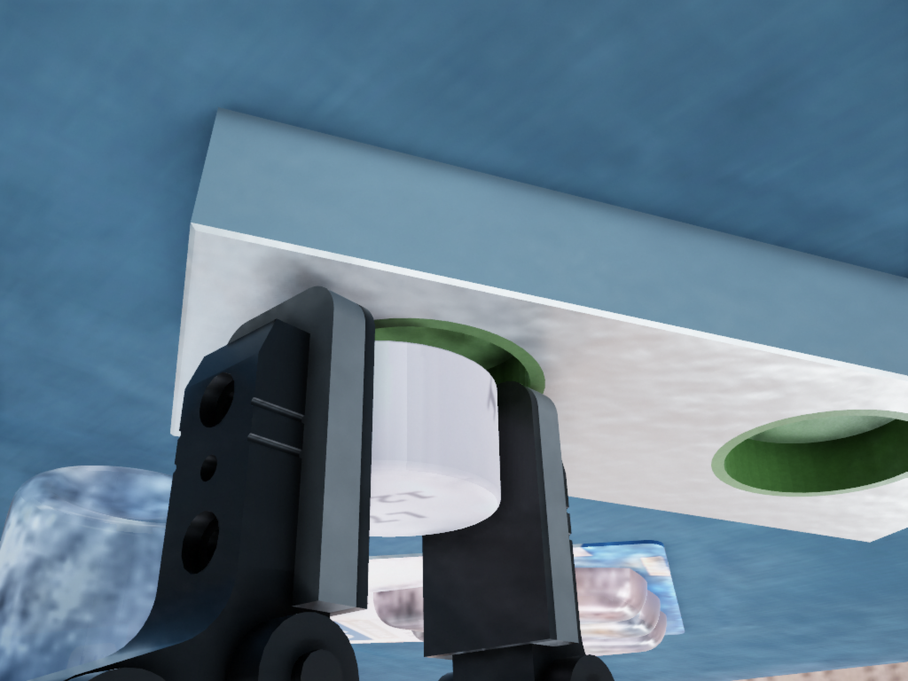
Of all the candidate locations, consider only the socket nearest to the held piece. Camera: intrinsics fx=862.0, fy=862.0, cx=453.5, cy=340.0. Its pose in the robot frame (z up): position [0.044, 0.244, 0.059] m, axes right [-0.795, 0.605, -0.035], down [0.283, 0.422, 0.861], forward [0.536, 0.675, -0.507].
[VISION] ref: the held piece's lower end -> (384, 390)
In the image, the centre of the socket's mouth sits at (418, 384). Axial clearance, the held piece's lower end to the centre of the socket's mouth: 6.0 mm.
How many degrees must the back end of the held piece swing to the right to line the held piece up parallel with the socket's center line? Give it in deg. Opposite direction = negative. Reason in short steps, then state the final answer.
Leading end at (384, 390)
10 mm back along its center line: (382, 457)
If it were straight, that would be at (379, 455)
The difference has a component of 3.2 px to the right
At about 7.29 px/mm, that's 3.2 / 7.29 = 0.4 mm
Its back end leans asin(0.4 / 10) = 2° that way, so its leading end points to the left
Final answer: -2
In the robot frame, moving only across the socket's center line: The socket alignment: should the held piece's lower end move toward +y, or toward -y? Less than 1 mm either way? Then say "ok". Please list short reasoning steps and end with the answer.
Move to the right ≈ 5.0 mm, along [-0.74, 0.67, 0.00]
Move away from the viewer ≈ 8.9 mm, along [0.67, 0.74, 0.00]
y: 5.0 × 0.67 + 8.9 × 0.74 = 9.9 mm
Final answer: +y
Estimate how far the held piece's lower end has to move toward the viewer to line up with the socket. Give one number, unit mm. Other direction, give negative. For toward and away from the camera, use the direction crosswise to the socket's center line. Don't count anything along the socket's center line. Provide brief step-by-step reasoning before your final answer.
Leading end at (384, 390), socket at (418, 384)
Gap along the axis ≈ 6.0 mm
Pushed straight in, it lands at (387, 354)
Its miss has a component of 28.0 px toward the viewer
Scale that way ≈ 3.14 px/mm
Offset = 28.0 / 3.14 = 8.9 mm
Final answer: -8.9
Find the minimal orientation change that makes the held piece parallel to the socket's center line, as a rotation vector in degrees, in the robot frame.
[4, 0, 0]
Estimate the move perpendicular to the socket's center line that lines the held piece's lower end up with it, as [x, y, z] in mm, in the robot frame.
[2.3, 9.9, 0.0]
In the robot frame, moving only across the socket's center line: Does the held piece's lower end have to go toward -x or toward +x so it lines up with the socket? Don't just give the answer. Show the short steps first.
Move to the right ≈ 5.0 mm, along [-0.74, 0.67, 0.00]
Move away from the viewer ≈ 8.9 mm, along [0.67, 0.74, 0.00]
x: 5.0 × -0.74 + 8.9 × 0.67 = 2.3 mm
Final answer: +x
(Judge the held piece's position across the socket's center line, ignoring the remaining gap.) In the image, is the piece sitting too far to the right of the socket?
No
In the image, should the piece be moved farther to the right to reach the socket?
Yes
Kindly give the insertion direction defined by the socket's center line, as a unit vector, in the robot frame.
[0.00, 0.00, -1.00]
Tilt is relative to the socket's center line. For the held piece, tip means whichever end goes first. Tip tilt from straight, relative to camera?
3° toward the camera.
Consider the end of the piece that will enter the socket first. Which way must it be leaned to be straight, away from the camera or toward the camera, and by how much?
Away from the camera, 3°
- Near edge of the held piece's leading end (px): (386, 339)
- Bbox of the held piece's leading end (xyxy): [270, 339, 497, 431]
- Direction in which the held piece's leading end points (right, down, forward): [0.00, -0.89, 0.46]
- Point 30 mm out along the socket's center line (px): (406, 577)
